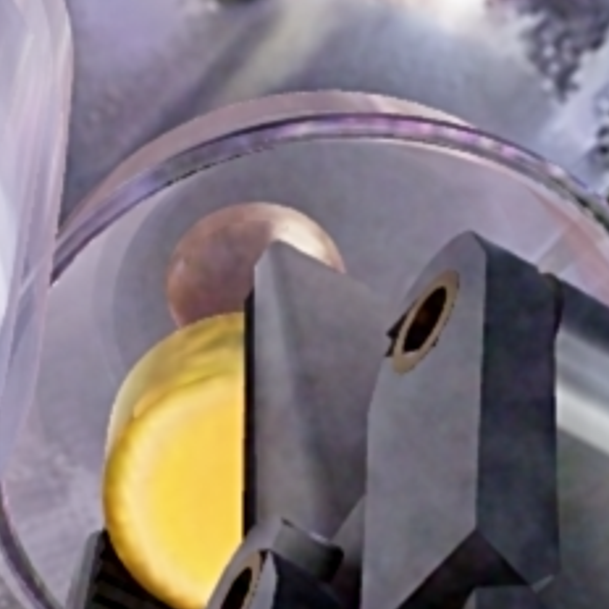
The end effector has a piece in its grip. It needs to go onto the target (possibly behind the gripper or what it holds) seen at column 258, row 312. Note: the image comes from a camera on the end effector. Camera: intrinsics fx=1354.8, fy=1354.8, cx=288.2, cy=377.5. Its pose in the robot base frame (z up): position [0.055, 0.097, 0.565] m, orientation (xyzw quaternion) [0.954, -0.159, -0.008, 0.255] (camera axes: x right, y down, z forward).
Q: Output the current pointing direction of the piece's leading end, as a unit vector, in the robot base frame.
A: [-0.03, -0.05, -1.00]

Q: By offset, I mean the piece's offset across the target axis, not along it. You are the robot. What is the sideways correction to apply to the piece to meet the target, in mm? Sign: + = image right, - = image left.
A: +2.9 mm

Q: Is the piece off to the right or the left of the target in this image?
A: The left

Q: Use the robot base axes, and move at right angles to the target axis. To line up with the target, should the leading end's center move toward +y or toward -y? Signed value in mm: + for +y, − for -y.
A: -0.7

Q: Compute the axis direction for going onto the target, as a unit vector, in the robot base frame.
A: [0.00, 0.00, -1.00]

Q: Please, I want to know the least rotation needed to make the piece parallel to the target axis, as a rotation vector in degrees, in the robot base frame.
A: [3, -2, 0]
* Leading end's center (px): [246, 439]
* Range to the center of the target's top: 18.2 cm
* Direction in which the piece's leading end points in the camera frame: [-0.08, -0.44, 0.90]
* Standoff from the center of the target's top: 31.7 mm
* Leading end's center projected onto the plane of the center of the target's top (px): [237, 314]
